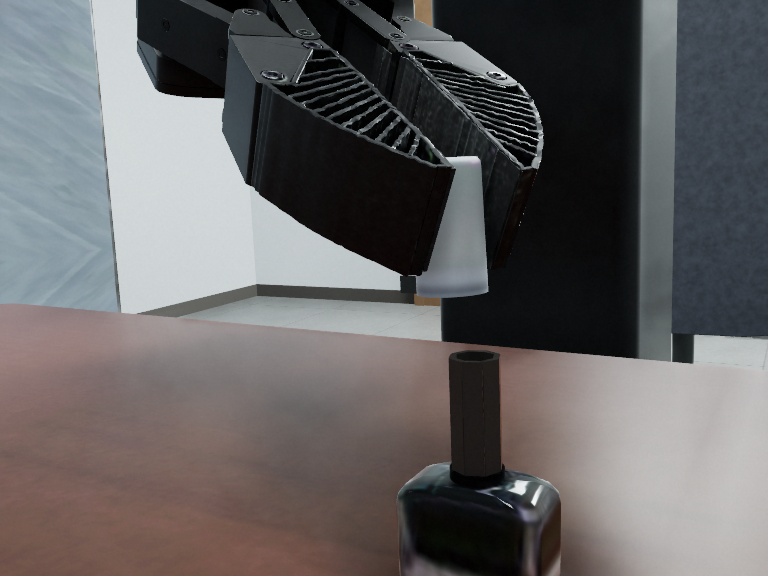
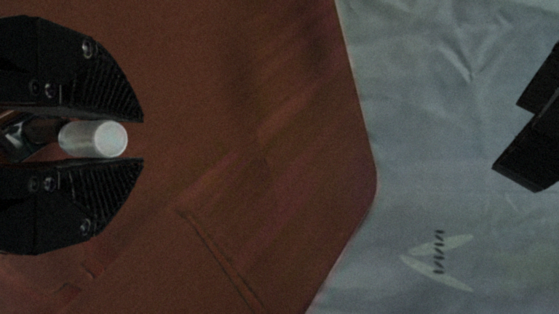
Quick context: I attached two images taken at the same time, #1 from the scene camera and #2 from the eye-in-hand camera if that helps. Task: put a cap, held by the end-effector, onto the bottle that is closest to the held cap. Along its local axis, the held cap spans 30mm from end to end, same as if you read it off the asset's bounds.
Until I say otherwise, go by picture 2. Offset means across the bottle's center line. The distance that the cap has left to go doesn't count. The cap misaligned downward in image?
Yes
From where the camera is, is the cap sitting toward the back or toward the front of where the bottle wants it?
front
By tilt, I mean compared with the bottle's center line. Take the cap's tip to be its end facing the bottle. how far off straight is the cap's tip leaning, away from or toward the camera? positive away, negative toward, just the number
+3°
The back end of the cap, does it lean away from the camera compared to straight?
No
